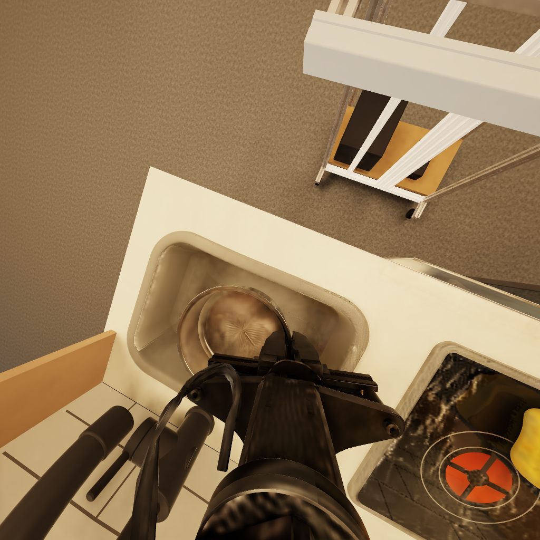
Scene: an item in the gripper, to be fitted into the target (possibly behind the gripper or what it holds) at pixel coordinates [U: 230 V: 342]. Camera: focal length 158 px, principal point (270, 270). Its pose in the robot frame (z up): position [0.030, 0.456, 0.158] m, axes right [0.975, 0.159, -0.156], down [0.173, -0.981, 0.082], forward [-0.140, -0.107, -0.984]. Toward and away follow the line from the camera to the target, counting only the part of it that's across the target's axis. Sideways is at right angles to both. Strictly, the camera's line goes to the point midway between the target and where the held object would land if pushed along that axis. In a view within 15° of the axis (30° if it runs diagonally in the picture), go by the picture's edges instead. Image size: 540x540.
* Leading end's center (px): (242, 329)
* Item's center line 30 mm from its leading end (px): (230, 346)
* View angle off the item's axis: 32 degrees
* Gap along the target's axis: 8.9 mm
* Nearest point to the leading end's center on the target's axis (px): (226, 346)
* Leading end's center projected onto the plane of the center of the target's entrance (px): (245, 325)
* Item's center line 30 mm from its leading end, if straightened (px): (230, 346)
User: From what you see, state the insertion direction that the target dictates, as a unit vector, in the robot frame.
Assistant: [0.00, 0.00, -1.00]
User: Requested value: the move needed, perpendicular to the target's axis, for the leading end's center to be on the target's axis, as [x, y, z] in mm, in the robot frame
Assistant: [-13.8, -22.1, 0.0]
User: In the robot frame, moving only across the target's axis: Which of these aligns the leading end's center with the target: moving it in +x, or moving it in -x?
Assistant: -x
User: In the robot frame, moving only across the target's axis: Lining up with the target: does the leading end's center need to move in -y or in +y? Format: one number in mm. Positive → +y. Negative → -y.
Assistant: -22.1
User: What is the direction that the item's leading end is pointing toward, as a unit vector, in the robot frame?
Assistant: [0.00, 0.01, -1.00]
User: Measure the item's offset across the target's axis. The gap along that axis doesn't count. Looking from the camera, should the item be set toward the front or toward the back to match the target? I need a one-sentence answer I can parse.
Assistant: It should be set toward the back.
